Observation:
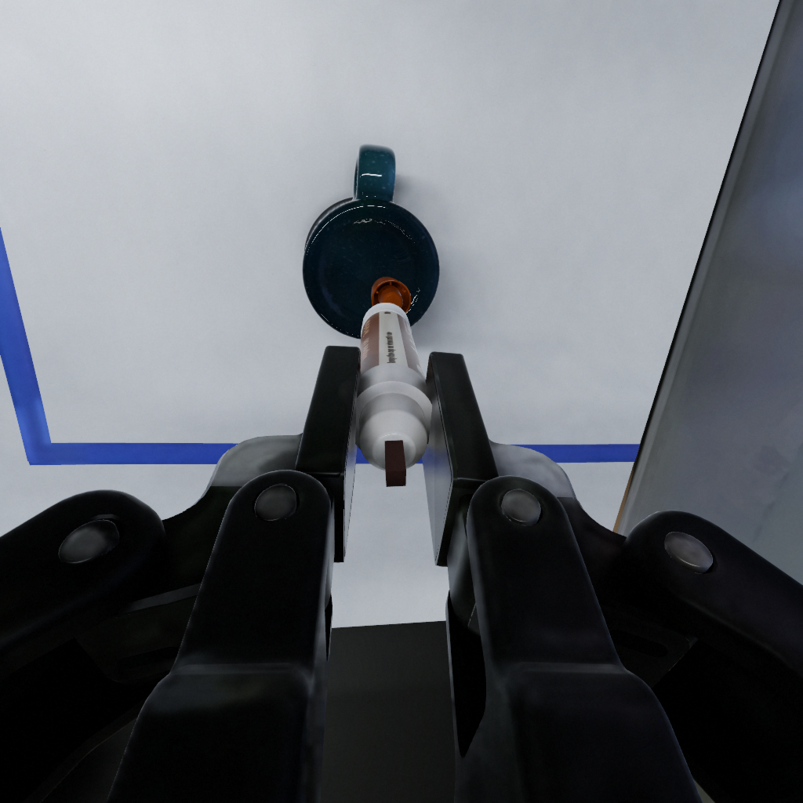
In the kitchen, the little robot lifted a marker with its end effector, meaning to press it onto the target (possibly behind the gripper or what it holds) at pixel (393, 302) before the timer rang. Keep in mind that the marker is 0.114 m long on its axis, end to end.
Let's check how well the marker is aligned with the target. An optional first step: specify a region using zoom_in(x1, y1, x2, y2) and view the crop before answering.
zoom_in(320, 270, 420, 370)
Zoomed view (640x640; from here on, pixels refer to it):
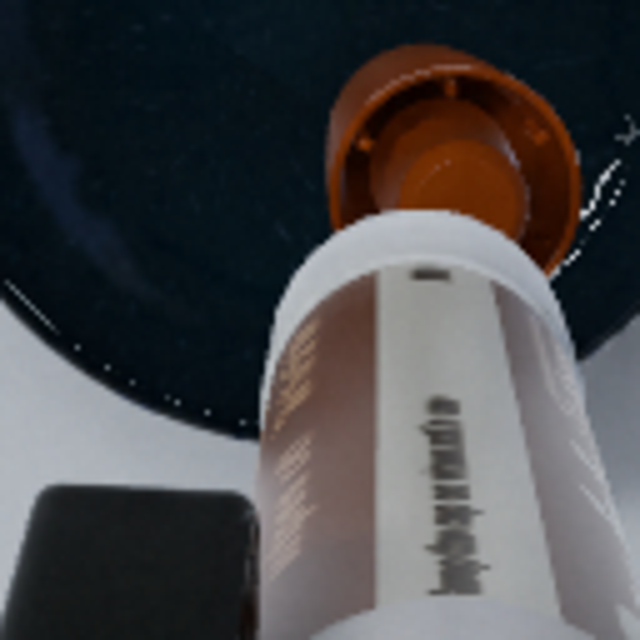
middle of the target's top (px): (465, 210)
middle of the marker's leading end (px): (419, 358)
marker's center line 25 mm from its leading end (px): (426, 455)
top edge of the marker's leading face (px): (417, 208)
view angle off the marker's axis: 12°
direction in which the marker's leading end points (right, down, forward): [-0.05, -0.36, 0.93]
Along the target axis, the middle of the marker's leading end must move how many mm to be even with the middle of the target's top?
Hard to tell when looking along the axis: about 9 to 30 mm. A look from the side would settle it.
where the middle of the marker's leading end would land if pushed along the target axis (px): (377, 267)
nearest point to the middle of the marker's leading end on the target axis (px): (521, 294)
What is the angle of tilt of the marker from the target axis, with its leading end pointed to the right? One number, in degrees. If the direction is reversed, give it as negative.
5
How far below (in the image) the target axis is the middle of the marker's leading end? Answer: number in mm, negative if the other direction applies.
4
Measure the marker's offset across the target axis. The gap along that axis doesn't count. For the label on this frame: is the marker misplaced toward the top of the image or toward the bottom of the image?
Bottom
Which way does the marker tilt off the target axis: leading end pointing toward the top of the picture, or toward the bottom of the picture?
down
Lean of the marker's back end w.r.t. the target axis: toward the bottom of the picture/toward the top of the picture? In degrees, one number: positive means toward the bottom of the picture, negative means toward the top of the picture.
-2
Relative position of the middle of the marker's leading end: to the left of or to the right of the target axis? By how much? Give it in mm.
6 mm left
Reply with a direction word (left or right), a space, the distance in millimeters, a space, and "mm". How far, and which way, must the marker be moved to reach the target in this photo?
right 6 mm
